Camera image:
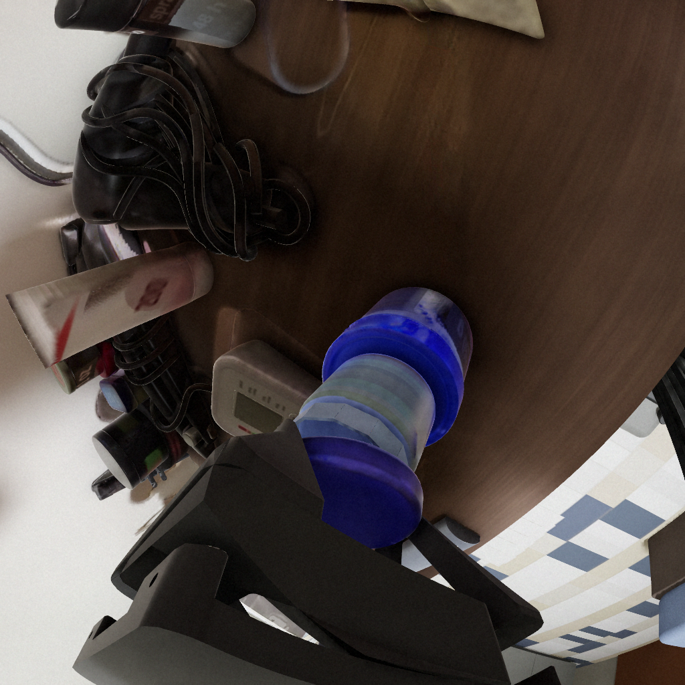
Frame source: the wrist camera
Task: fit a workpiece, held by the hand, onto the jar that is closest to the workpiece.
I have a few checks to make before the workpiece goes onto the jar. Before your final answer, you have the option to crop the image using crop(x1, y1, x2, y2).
crop(180, 290, 500, 610)
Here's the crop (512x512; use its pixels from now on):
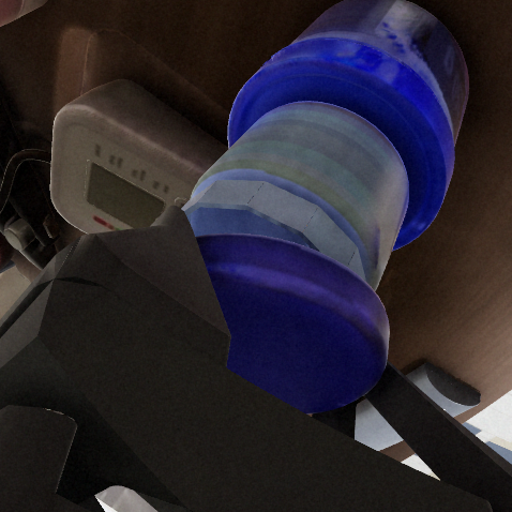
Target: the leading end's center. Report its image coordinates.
(265, 314)
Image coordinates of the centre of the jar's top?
(253, 285)
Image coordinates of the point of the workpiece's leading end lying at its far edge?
(230, 366)
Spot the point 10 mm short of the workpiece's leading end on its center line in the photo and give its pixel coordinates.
(256, 348)
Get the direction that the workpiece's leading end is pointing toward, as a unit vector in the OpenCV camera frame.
[0.20, -0.48, 0.85]
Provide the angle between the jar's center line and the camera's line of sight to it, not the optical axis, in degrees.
55°
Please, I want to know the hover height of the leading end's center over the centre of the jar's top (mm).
8.4 mm
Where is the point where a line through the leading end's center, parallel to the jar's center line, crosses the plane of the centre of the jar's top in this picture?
(280, 290)
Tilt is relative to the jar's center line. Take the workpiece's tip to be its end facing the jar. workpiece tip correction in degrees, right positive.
14
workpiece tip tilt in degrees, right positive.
-14
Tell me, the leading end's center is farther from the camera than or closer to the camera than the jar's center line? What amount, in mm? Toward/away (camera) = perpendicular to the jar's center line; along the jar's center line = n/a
Closer, 4.1 mm
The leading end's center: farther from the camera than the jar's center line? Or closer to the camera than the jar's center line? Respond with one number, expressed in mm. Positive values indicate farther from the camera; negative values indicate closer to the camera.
-4.1
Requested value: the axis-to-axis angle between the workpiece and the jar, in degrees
15°
